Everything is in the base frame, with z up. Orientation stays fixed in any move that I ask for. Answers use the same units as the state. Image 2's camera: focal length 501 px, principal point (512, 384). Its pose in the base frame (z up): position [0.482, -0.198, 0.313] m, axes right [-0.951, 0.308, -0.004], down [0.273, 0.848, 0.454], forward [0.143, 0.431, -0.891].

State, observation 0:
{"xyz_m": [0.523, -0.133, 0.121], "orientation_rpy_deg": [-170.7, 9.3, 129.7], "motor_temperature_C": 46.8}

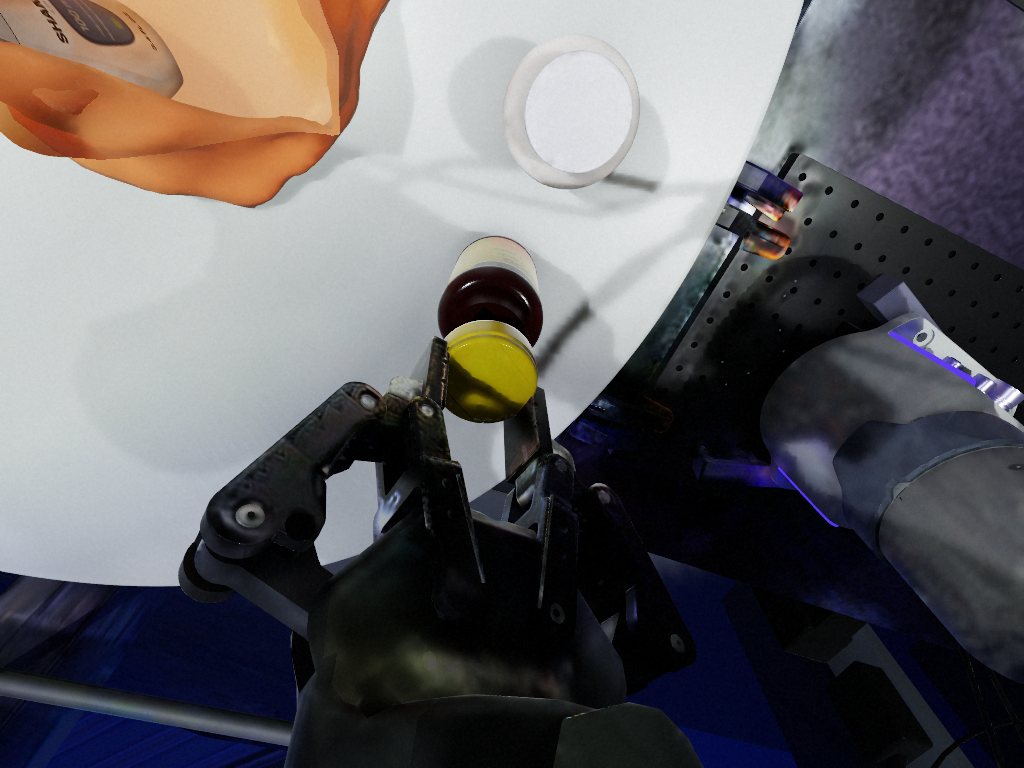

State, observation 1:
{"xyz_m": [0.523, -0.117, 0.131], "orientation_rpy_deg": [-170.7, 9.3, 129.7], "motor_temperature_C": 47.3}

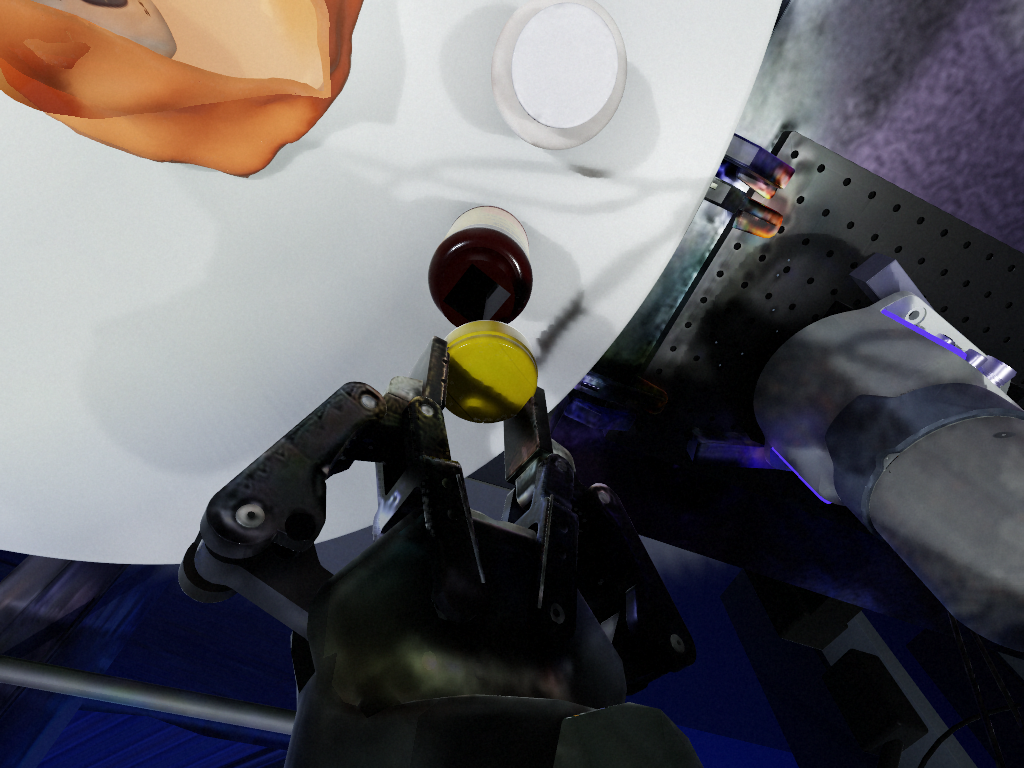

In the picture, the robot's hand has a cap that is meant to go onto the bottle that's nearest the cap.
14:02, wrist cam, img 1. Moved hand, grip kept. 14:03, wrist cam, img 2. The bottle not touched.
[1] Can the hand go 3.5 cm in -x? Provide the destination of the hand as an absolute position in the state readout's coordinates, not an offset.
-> [0.488, -0.117, 0.131]

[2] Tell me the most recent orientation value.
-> [-170.7, 9.3, 129.7]
